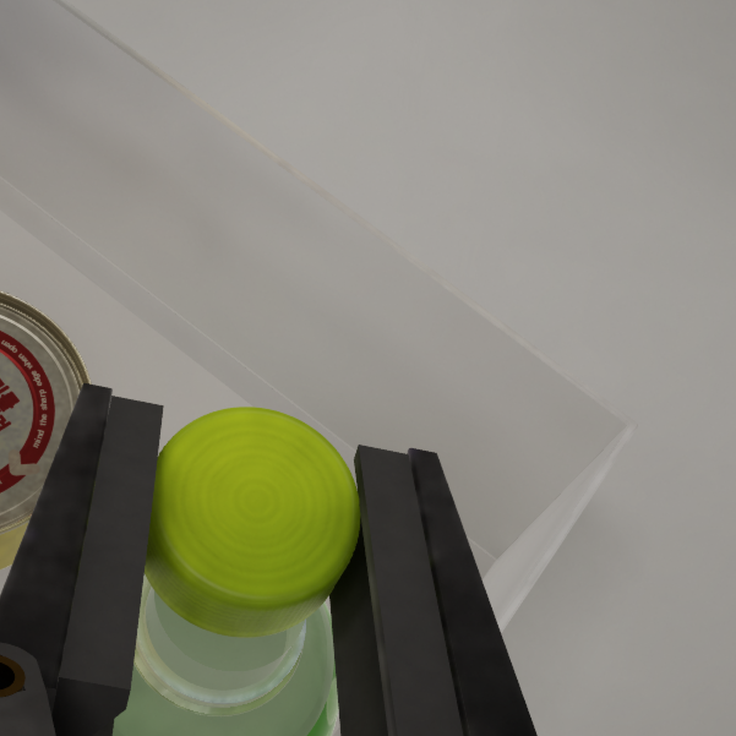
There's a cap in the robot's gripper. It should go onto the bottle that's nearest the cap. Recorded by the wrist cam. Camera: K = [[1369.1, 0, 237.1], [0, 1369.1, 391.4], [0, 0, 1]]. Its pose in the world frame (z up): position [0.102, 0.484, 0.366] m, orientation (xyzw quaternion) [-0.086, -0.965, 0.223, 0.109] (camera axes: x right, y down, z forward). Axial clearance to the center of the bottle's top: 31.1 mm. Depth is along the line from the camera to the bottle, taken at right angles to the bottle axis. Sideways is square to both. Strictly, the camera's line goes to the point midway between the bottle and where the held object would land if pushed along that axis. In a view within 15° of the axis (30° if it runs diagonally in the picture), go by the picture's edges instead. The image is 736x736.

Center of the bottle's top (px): [231, 595]
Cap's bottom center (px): [240, 535]
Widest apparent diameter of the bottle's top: 156 px
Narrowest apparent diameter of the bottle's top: 146 px
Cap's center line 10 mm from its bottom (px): [252, 508]
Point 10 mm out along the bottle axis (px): [242, 575]
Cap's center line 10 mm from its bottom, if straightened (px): [253, 509]
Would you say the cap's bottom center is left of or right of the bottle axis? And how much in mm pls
3 mm left
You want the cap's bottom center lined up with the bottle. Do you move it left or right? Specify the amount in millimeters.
3 mm right
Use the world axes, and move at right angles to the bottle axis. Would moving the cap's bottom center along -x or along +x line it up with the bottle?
-x
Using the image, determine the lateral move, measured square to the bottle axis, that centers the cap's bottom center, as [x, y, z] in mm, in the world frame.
[-4.3, -0.6, 0.0]
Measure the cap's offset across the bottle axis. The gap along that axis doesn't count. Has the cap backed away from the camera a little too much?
No
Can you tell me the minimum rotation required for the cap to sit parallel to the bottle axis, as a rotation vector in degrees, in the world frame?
[0, 0, 0]
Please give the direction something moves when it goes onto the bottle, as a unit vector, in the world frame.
[0.00, 0.00, -1.00]
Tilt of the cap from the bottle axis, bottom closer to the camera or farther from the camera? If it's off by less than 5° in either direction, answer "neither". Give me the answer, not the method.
neither
